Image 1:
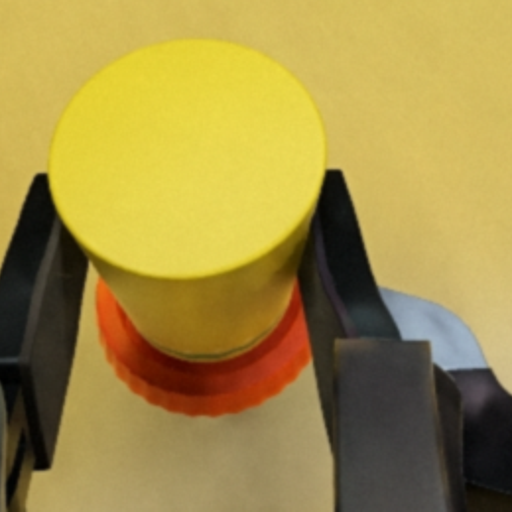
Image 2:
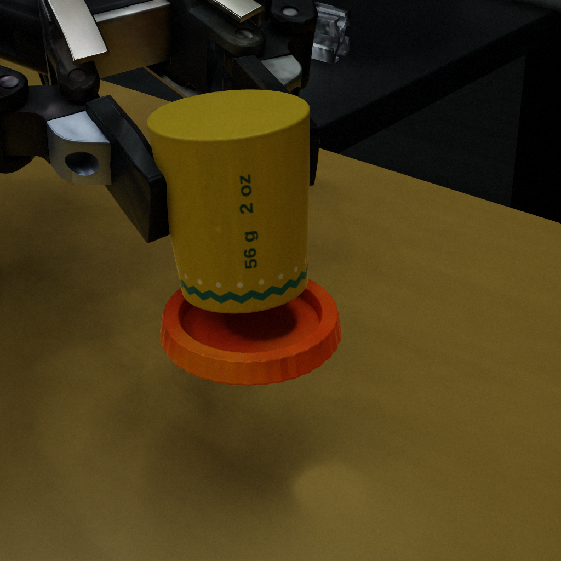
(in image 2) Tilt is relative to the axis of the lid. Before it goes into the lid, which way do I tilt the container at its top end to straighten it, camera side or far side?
Camera side
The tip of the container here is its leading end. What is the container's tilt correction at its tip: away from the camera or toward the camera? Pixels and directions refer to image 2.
The tip needs 6° away from the camera.
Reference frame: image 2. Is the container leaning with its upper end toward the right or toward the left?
Its upper end is leaning toward the left.
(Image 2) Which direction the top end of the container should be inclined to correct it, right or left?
It should be inclined to the right.
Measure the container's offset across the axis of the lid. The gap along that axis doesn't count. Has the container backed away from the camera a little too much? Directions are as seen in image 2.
Yes
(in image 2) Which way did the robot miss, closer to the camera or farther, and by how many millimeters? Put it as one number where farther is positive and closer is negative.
+2 mm
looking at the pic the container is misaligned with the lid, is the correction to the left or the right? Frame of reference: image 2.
to the right
